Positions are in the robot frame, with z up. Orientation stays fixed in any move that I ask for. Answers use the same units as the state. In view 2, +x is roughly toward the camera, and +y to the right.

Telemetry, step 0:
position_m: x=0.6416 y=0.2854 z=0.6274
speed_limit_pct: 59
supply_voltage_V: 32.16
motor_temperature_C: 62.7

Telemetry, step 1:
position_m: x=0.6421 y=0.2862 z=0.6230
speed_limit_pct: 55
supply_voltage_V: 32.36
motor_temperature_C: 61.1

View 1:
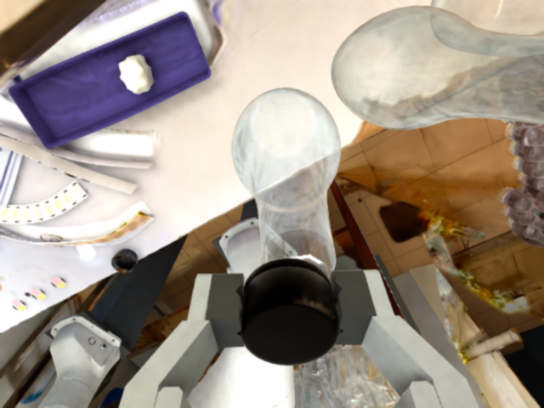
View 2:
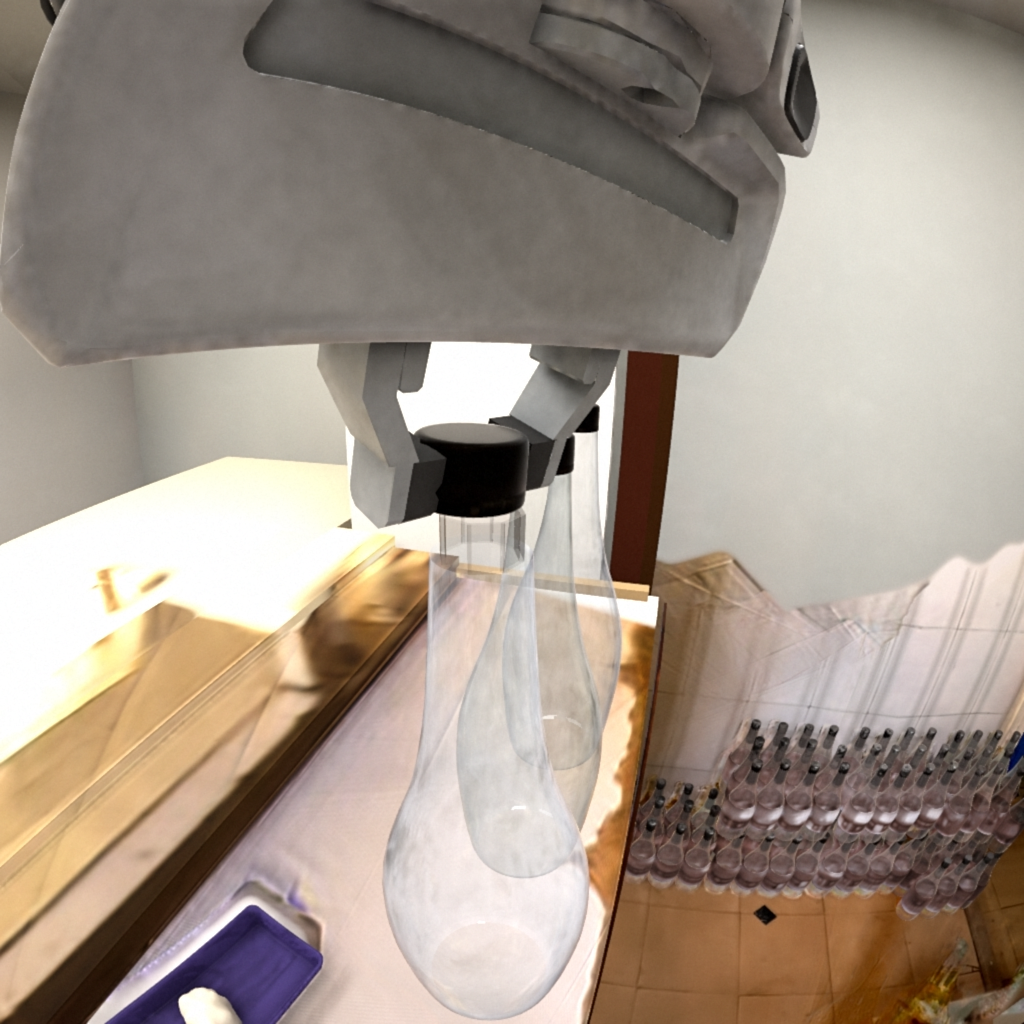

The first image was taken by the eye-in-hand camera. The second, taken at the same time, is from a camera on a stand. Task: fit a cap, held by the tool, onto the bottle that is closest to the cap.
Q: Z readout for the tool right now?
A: 0.6230 m
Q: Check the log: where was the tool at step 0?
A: x=0.6416 y=0.2854 z=0.6274
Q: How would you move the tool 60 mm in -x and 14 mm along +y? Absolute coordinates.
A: x=0.5821 y=0.3002 z=0.6230
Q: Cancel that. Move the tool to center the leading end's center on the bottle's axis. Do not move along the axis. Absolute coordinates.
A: x=0.6390 y=0.2901 z=0.6230
